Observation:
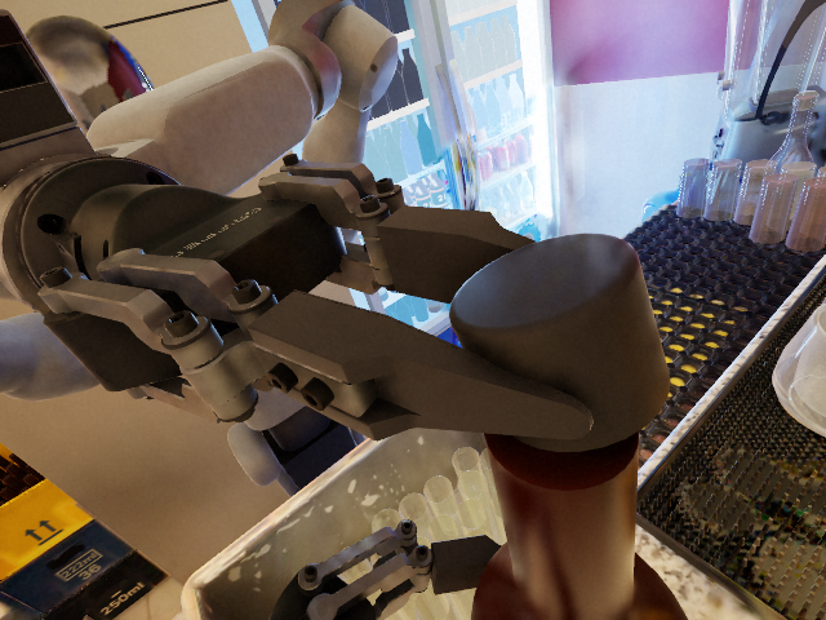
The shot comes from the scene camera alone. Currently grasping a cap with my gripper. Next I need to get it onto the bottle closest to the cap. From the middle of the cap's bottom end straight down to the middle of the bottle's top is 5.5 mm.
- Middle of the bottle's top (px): (556, 418)
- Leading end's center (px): (574, 385)
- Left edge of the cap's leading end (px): (495, 398)
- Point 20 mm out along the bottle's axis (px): (548, 339)
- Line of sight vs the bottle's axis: 39.2°
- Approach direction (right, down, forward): [0.25, 0.80, 0.55]
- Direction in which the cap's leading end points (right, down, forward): [0.44, 0.81, 0.38]
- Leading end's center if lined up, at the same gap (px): (554, 399)
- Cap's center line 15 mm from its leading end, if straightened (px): (570, 322)
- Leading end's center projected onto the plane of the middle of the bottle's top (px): (575, 404)
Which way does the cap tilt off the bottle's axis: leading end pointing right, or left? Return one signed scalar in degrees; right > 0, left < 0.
+13.2
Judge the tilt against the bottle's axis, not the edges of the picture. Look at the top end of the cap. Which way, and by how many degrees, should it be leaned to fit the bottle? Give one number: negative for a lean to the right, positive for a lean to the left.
-13.2°
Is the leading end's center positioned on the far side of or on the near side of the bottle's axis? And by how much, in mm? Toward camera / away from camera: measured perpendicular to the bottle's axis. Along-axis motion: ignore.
3.6 mm to the far side
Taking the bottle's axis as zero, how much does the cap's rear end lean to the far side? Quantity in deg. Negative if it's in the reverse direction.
+5.2
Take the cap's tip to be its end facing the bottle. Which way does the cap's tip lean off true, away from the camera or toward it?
Toward
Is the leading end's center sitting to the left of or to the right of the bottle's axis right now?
Right
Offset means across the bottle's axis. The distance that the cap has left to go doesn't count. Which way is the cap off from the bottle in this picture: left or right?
right
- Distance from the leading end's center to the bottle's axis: 5.1 mm
